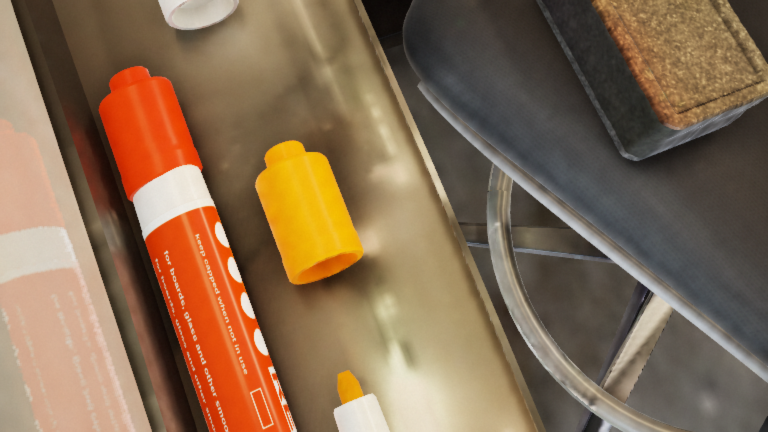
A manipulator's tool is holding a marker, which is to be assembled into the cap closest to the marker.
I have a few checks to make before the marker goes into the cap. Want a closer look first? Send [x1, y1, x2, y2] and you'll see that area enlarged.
[180, 152, 460, 432]
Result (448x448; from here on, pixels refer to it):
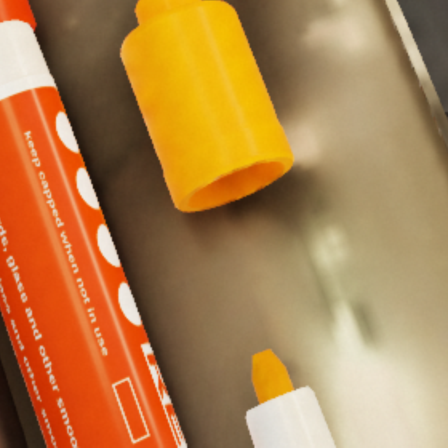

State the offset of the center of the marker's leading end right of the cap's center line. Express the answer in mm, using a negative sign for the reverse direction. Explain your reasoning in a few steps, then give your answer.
Leading end at (261, 352), cap at (236, 184)
Gap along the axis ≈ 23.1 mm
Pushed straight in, it lands at (197, 193)
Its miss has a component of 39.1 px left
Scale that way ≈ 7.27 px/mm
Offset = 39.1 / 7.27 = 5.4 mm
Answer: -5.4

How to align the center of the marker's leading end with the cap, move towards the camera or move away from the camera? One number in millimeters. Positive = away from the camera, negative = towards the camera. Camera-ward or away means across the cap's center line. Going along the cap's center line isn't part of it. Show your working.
Leading end at (261, 352), cap at (236, 184)
Gap along the axis ≈ 23.1 mm
Pushed straight in, it lands at (197, 193)
Its miss has a component of 6.2 px towards the camera
Scale that way ≈ 1.71 px/mm
Offset = 6.2 / 1.71 = 3.6 mm
Answer: +3.6

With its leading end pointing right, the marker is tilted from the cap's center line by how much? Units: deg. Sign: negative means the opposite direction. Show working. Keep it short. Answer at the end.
Leading end at (261, 352)
10 mm back along its center line: (288, 425)
If it were straight, that would be at (289, 425)
The difference has a component of 1.1 px left
At about 7.8 px/mm, that's 1.1 / 7.8 = 0.1 mm
Its tail end leans asin(0.1 / 10) = 1° that way, so its leading end points right
Answer: +1

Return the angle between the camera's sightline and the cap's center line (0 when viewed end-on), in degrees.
76°
